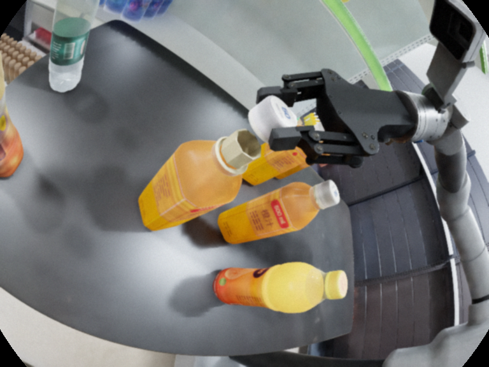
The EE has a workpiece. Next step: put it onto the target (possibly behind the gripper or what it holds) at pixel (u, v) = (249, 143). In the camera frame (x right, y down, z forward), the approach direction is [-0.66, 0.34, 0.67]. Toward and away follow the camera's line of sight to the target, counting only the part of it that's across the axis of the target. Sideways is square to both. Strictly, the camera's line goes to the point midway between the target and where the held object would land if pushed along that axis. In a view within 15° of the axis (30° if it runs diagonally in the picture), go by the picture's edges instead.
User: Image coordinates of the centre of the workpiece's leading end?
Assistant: (263, 126)

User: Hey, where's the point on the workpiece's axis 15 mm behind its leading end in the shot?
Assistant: (278, 116)

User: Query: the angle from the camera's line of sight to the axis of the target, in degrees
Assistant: 55.4

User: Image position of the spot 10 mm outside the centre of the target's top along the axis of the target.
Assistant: (258, 136)

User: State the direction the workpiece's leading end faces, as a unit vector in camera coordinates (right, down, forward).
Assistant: [-0.66, 0.35, 0.67]

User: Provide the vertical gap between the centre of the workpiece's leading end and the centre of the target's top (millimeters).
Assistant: 9.4

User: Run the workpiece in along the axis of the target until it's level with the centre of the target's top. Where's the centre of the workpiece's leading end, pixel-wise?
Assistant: (255, 132)

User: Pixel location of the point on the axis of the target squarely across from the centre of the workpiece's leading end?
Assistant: (258, 137)

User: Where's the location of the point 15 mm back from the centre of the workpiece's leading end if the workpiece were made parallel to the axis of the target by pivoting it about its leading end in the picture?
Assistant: (278, 116)

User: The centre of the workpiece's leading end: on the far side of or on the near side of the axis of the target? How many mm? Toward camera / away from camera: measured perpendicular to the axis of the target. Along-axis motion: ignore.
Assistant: 16.0 mm to the far side

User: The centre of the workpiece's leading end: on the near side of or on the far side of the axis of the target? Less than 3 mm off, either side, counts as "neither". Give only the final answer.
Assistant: far side

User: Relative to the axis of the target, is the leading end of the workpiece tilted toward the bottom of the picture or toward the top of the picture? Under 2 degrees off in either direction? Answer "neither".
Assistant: neither
